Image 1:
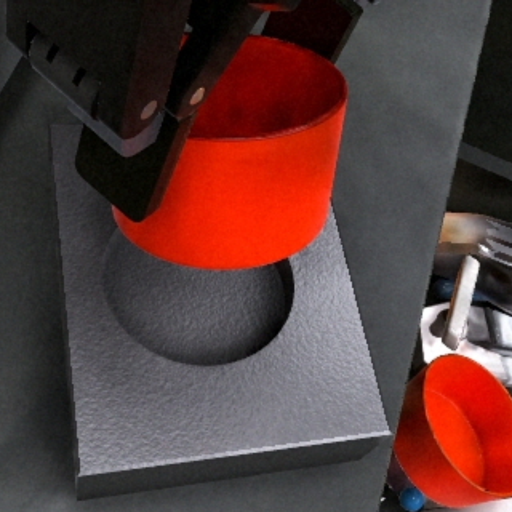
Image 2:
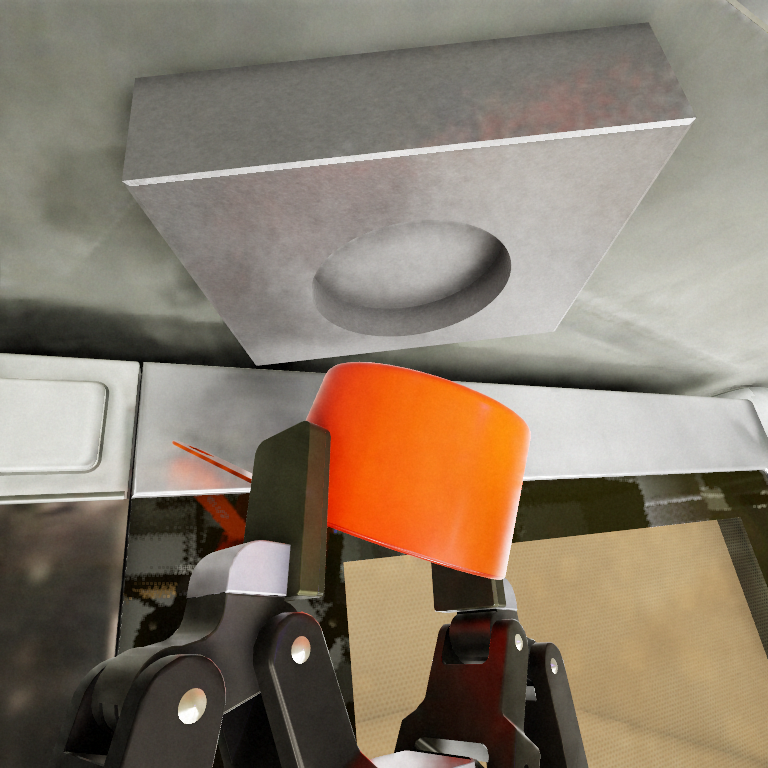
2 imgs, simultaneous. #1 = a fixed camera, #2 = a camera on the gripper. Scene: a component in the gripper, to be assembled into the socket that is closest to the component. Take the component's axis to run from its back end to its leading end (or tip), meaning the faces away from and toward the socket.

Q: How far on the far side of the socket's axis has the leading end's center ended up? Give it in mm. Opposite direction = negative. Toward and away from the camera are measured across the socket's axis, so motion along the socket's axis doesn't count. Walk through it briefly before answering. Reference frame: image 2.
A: Image 2: leading end at x=426, y=402, socket at x=411, y=289
Image 1: leading end at x=221, y=209, socket at x=201, y=276
Let g be the gap along the axis, d the offset away from image 2's camera, and s the offset to the right in image 2
s ≈ -0.5 mm
In image 2 it looks 32.8 mm out along the axis: 0.84 g + 0.54 d = 32.8
In image 1 it looks 0.0 mm across the axis (right is positive): -0.87 d + 0.49 s = 0.0
Solving: g = 39.2 mm, d = -0.3 mm
Answer: -0.3
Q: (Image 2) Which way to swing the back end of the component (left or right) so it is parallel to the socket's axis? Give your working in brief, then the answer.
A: Leading end at x=426, y=402
30 mm back along its center line: x=395, y=502
If it were straight, that would be at x=442, y=506
The difference has a component of 46.3 px left
At about 3.65 px/mm, that's 46.3 / 3.65 = 12.7 mm
Its back end leans asin(12.7 / 30) = 25° that way, so its leading end points right
Answer: right
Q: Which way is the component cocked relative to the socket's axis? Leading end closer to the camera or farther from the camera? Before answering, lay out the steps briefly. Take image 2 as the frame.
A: If it were straight, the component would be seen about 72° from end-on
It's seen about 76° from end-on
Its back end leans 76 - 72 = 4° farther from the camera, so its leading end points closer to the camera
Answer: closer
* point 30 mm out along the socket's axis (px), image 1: x=216, y=228
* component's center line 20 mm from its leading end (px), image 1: x=221, y=147
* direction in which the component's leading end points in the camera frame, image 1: [-0.07, 0.75, 0.66]
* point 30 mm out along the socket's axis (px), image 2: x=424, y=374
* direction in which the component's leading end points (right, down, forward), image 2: [0.31, -0.92, 0.24]
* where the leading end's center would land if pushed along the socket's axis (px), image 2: x=409, y=289
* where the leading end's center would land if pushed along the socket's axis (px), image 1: x=201, y=274
